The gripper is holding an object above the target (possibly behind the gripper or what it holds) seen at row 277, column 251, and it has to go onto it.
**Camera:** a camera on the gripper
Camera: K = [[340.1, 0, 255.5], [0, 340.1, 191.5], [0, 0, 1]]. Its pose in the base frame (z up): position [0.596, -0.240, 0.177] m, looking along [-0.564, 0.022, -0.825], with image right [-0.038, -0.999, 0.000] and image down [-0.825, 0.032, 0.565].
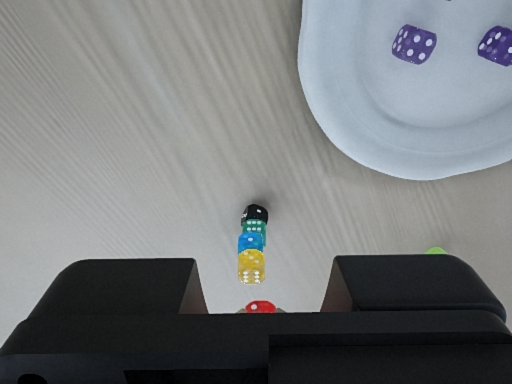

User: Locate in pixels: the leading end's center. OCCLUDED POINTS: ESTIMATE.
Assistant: (260, 308)
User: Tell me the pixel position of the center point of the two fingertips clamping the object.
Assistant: (258, 316)
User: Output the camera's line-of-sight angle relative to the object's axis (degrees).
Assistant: 56 degrees
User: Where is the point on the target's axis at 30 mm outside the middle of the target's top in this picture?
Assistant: (250, 329)
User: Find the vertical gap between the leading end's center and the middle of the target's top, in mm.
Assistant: 19 mm
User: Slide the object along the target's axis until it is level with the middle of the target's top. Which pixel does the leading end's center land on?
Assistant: (259, 276)
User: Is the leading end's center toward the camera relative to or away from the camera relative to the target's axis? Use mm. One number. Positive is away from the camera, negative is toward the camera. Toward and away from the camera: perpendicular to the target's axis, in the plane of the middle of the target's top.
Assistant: 0
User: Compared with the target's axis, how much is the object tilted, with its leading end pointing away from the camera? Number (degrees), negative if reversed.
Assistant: -3
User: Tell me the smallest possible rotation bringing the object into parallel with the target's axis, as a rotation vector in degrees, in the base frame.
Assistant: [0, 3, 0]
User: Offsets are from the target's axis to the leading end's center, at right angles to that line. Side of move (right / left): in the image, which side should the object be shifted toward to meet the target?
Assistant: Left
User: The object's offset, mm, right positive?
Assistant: 4 mm
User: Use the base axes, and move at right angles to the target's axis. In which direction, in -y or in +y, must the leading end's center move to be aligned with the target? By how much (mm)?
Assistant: +y, 4 mm
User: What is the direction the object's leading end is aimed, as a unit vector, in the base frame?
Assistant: [0.05, 0.01, -1.00]
